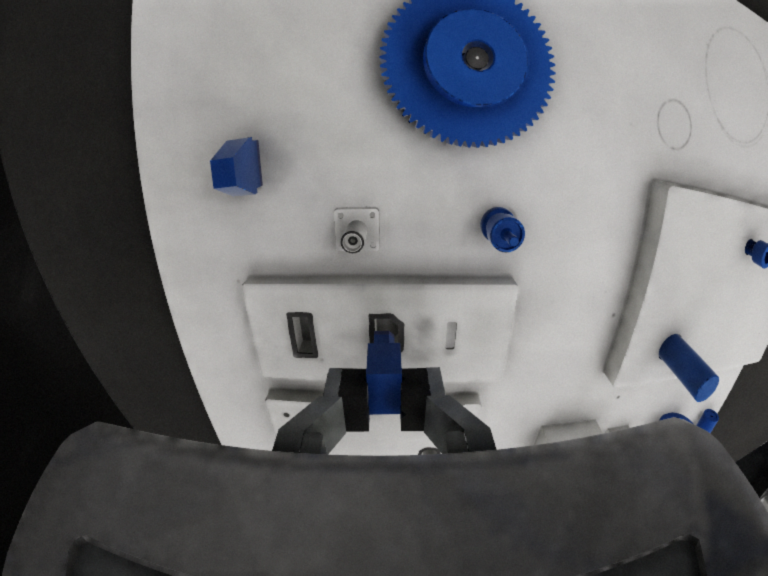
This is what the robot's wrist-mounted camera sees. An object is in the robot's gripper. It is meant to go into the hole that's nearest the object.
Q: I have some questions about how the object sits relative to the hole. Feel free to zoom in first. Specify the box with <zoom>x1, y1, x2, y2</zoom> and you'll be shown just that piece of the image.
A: <zoom>310, 280, 450, 420</zoom>
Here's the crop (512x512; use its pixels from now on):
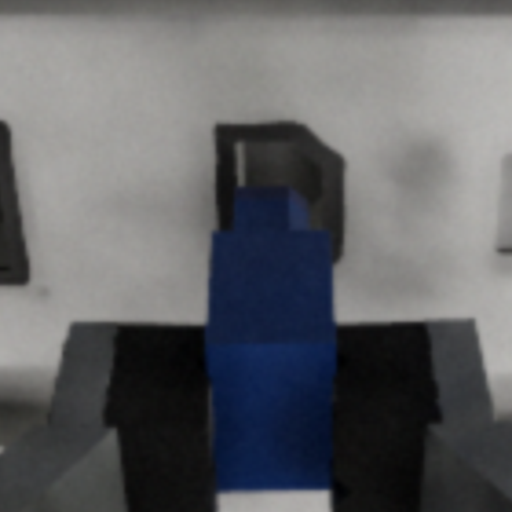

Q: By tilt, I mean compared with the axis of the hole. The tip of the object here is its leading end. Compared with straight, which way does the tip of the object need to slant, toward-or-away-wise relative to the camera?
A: Away from the camera

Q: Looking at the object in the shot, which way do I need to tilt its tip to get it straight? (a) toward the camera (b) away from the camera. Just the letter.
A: b

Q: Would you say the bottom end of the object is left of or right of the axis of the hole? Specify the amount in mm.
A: 0.5 mm left

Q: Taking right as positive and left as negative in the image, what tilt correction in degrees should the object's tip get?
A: 3°

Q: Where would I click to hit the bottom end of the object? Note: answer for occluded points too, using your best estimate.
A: x=273, y=245

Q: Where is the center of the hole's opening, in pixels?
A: x=279, y=209

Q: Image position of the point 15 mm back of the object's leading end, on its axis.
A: x=273, y=337

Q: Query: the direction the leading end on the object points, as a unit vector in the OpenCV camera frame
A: [0.00, -0.50, 0.87]

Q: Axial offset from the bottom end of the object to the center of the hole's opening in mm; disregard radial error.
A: 7.2 mm

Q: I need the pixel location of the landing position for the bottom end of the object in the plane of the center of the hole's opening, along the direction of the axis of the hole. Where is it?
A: x=275, y=210
